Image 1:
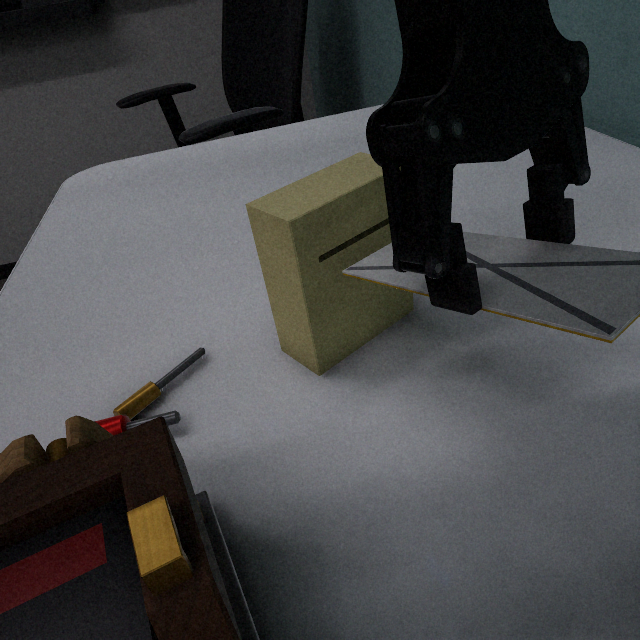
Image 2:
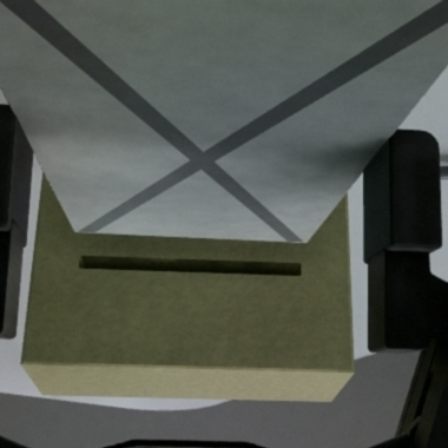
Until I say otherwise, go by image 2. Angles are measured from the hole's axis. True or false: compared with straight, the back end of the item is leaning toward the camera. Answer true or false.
true
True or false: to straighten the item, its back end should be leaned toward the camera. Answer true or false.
false
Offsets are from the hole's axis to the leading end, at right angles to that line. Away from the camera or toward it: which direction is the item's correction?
Toward the camera.
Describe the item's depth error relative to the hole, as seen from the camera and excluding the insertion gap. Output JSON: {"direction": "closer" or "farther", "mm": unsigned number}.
{"direction": "farther", "mm": 2.0}
